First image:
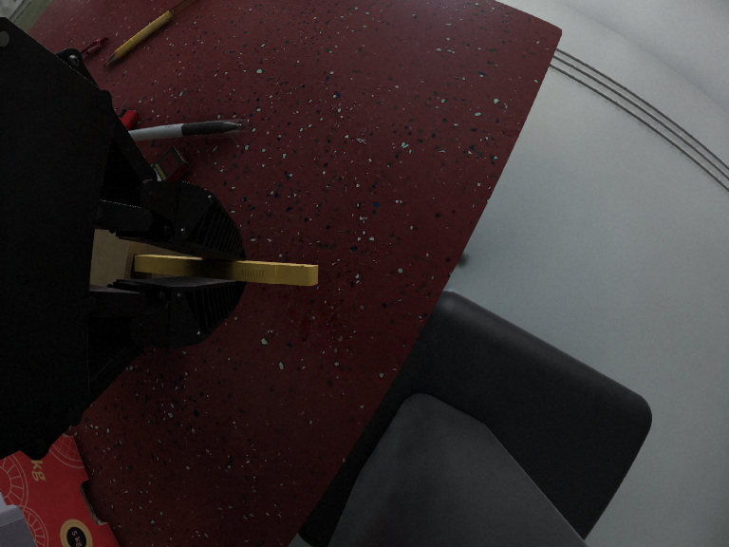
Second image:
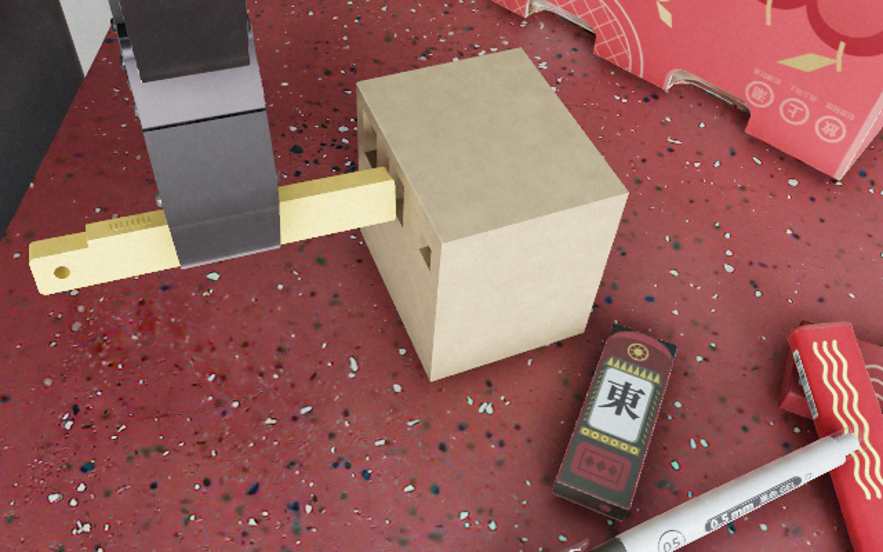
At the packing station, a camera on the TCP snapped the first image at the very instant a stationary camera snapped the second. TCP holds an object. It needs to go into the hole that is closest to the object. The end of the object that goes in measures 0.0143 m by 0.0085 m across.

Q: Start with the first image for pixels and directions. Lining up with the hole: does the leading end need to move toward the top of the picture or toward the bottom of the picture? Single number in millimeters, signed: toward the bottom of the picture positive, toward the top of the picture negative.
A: +3.3

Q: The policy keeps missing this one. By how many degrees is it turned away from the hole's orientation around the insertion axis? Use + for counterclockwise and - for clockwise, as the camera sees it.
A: 13.8°

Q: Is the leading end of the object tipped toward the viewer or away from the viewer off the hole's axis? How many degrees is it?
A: away, 2.4°

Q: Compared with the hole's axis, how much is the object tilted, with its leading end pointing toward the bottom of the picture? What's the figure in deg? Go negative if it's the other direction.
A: -1.0

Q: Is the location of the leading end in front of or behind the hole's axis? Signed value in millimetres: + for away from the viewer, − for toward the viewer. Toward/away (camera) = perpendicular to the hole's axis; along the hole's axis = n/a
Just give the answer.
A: -3.6

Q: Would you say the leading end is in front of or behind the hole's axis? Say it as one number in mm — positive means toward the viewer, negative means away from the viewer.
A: +3.6
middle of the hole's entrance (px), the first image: (142, 268)
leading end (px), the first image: (142, 262)
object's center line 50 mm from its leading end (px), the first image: (214, 268)
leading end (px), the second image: (390, 193)
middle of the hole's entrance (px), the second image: (396, 193)
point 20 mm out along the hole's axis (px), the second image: (334, 209)
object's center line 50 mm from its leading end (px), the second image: (227, 226)
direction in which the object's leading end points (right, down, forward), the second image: [0.93, -0.22, 0.30]
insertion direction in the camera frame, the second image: [0.92, -0.26, 0.28]
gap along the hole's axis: 2.8 mm
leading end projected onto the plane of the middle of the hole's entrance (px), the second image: (399, 190)
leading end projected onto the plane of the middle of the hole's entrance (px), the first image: (138, 262)
